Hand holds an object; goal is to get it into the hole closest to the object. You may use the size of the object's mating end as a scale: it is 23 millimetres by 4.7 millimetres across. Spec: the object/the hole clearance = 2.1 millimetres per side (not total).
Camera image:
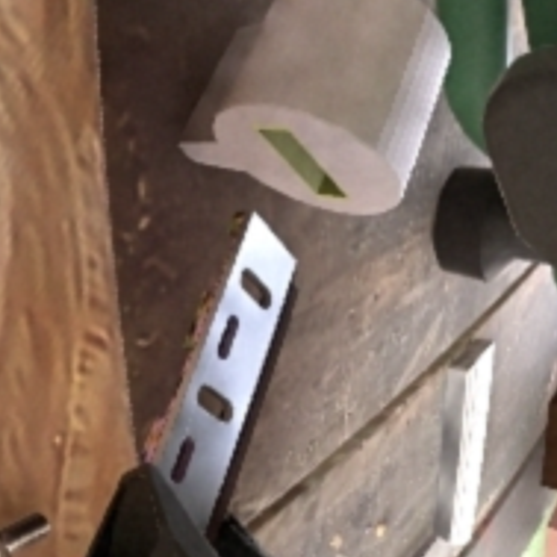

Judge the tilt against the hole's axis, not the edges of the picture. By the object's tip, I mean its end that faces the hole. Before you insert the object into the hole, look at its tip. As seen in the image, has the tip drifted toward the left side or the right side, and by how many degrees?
The left side, 4 degrees

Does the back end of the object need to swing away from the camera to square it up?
Yes
